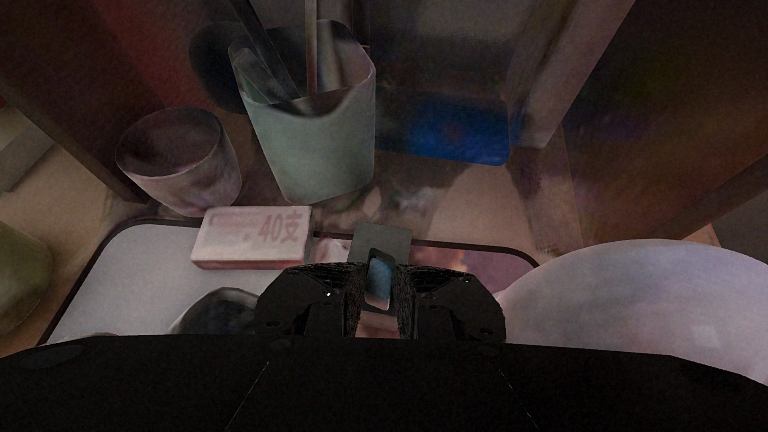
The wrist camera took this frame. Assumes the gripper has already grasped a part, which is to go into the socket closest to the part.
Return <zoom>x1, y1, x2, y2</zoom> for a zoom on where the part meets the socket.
<zoom>280, 210, 440, 370</zoom>
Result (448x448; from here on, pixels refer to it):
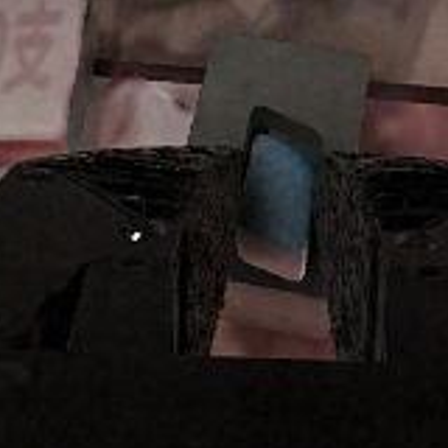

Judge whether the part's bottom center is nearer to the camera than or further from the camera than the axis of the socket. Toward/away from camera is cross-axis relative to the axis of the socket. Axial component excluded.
Nearer

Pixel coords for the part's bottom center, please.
(278, 225)

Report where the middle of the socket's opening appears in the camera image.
(281, 166)

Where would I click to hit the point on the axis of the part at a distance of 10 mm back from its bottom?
(279, 202)

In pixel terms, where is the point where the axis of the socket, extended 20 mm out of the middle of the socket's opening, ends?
(282, 123)

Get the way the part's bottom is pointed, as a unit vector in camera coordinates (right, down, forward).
[-0.03, 0.59, 0.81]

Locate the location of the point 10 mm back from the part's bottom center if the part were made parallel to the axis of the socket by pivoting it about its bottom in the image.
(278, 206)

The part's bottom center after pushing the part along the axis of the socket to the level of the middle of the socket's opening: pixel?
(277, 236)

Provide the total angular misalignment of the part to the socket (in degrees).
4
